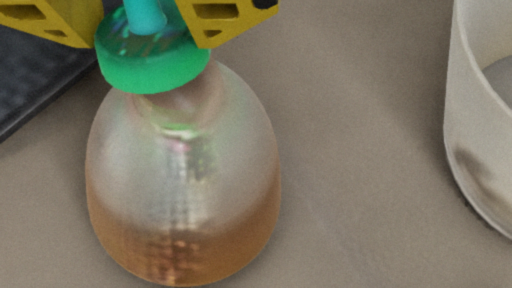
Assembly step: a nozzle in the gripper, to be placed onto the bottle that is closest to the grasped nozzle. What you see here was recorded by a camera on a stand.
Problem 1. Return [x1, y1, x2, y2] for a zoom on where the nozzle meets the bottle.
[50, 0, 270, 220]
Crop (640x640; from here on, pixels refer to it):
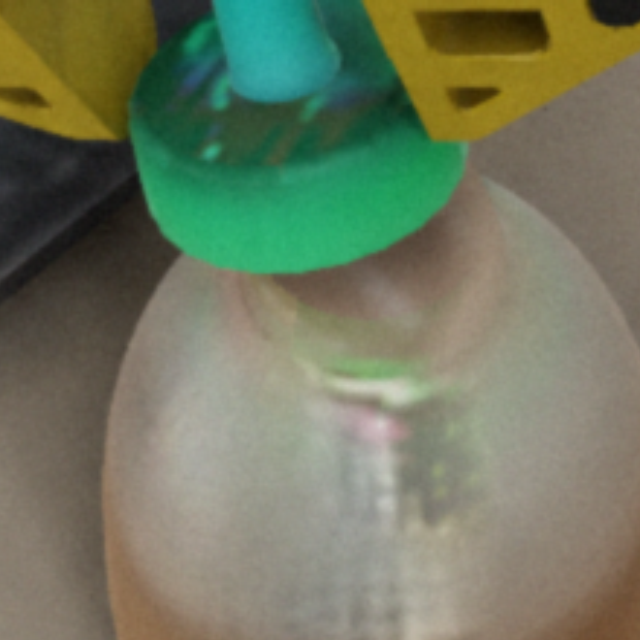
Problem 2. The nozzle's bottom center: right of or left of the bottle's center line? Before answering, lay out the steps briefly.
Bottom at (309, 173), bottle at (370, 215)
Gap along the axis ≈ 6.1 mm
Pushed straight on, it lands at (313, 207)
Its miss has a component of 56.1 px left
Scale that way ≈ 10.02 px/mm
Offset = 56.1 / 10.02 = 5.6 mm
Answer: left
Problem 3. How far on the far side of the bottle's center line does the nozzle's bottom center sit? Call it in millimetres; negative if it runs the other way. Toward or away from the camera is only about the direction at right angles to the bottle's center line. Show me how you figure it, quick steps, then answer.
Bottom at (309, 173), bottle at (370, 215)
Gap along the axis ≈ 6.1 mm
Pushed straight on, it lands at (313, 207)
Its miss has a component of 13.6 px farther from the camera
Scale that way ≈ 8.4 px/mm
Offset = 13.6 / 8.4 = 1.6 mm
Answer: 1.6
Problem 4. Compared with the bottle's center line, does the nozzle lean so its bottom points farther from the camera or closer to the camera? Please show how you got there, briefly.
If it were straight, the nozzle would be seen about 34° from end-on
It's seen about 53° from end-on
Its upper end leans 53 - 34 = 19° farther from the camera, so its bottom points closer to the camera
Answer: closer
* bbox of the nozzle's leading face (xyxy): [149, 75, 470, 279]
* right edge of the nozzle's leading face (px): (469, 145)
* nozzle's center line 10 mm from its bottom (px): (289, 92)
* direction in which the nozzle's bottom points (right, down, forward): [0.12, 0.73, 0.68]
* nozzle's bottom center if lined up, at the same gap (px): (367, 182)
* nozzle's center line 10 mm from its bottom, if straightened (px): (303, 115)
